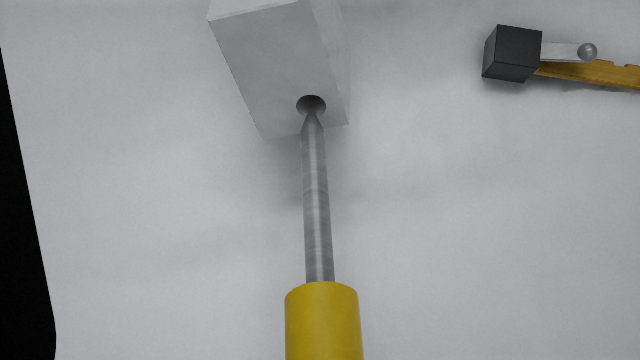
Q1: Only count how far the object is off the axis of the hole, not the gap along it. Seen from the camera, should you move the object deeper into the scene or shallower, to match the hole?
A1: Shallower

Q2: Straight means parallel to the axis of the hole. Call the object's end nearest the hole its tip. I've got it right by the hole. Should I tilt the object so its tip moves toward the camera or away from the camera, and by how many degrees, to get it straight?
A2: Tip away from the camera, 5°

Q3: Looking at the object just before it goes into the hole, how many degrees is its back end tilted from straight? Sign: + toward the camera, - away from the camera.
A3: -5°

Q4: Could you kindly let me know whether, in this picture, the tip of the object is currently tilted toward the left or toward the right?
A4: The tip is tilted toward the left.
